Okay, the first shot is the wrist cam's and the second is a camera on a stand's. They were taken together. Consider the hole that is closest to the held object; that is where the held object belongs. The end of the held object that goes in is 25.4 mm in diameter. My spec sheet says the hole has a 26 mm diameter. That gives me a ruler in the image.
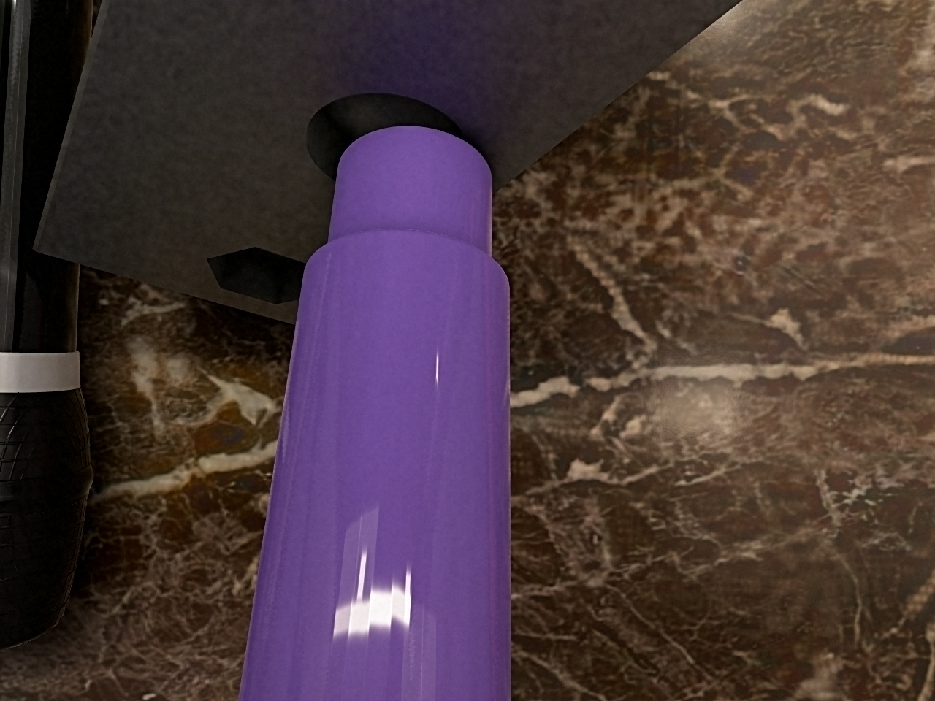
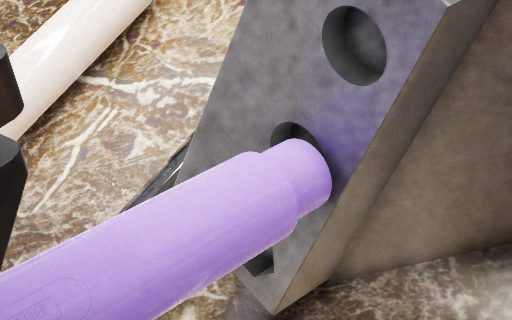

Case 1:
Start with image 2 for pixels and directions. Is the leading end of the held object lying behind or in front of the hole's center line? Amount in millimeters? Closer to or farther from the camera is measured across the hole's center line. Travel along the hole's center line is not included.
1.6 mm in front
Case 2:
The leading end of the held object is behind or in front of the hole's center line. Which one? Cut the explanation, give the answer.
In front
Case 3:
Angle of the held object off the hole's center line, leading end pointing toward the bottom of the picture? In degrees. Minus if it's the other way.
0
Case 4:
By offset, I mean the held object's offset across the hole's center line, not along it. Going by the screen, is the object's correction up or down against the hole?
The correction is up on the screen.
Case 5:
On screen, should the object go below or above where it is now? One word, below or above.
above
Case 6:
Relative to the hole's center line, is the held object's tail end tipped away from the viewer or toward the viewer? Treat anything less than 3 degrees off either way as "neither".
neither
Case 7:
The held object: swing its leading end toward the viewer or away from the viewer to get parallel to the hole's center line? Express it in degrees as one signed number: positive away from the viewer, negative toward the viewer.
0
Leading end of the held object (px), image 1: [415, 174]
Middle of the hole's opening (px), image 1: [387, 150]
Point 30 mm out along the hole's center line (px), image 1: [371, 319]
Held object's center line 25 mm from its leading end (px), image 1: [405, 309]
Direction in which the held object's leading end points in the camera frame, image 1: [0.03, -0.92, 0.40]
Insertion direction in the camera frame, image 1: [0.03, -0.92, 0.39]
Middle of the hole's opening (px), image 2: [297, 157]
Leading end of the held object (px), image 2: [305, 171]
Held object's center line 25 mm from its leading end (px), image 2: [254, 200]
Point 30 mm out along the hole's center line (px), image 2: [236, 191]
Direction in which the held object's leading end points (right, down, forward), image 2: [0.69, -0.37, 0.62]
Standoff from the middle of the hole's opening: 1.5 mm
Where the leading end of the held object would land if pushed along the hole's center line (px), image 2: [308, 170]
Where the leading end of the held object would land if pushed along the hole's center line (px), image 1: [416, 166]
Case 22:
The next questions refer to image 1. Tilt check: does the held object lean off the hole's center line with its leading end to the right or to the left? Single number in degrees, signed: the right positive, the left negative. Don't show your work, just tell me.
0
